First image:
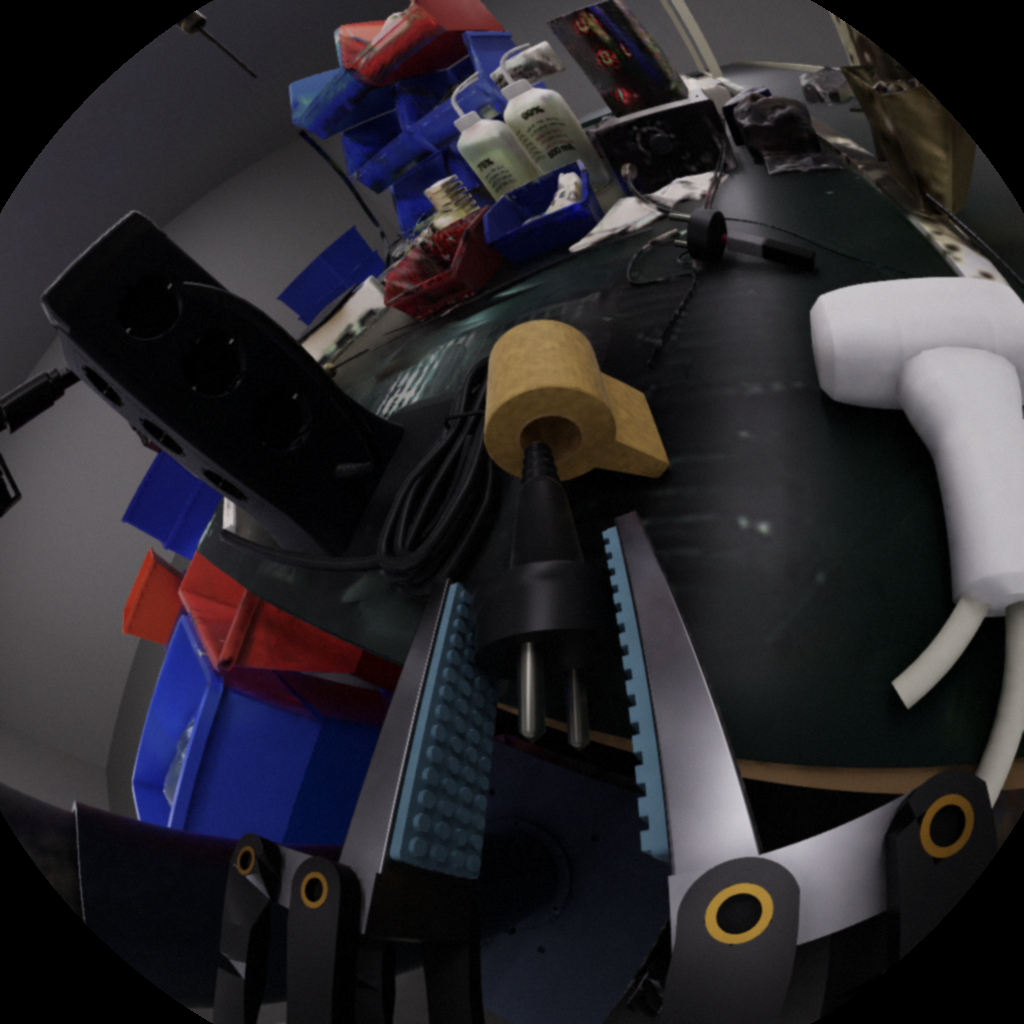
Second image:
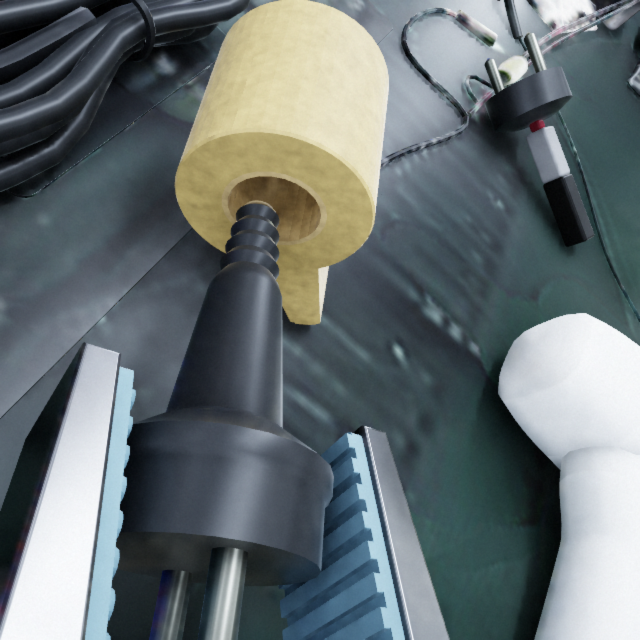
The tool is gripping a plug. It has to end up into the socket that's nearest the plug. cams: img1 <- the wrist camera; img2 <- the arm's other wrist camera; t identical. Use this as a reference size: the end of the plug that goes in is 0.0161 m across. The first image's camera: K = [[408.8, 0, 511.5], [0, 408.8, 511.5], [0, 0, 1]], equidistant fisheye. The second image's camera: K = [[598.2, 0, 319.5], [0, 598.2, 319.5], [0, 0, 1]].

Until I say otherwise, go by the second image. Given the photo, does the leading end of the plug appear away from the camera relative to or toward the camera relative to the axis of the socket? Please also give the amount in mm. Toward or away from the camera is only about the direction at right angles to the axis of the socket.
Toward, 3.0 mm
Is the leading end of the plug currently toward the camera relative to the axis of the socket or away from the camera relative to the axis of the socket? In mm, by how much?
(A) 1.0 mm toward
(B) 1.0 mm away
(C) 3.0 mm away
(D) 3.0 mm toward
D
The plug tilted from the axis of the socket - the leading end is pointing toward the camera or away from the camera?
Away
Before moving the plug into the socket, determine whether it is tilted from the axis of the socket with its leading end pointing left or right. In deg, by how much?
Left, 3 degrees
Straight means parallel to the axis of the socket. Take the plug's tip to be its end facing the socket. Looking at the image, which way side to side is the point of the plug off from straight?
Left
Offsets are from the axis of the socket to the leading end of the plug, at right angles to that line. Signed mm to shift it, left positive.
-3.0 mm
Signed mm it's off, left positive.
3.0 mm
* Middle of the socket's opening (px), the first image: (550, 439)
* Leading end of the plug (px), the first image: (537, 446)
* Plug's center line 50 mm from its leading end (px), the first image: (549, 596)
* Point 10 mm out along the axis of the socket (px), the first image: (553, 463)
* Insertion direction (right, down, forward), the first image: [-0.01, -0.80, 0.60]
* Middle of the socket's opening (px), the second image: (274, 211)
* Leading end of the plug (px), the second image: (259, 207)
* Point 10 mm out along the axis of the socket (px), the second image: (265, 249)
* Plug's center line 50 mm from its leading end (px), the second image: (219, 455)
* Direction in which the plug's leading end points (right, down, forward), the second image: [0.06, -0.83, 0.55]
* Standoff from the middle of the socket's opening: 2.7 mm
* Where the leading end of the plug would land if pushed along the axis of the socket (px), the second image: (261, 197)
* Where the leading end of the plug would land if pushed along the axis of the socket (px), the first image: (536, 440)
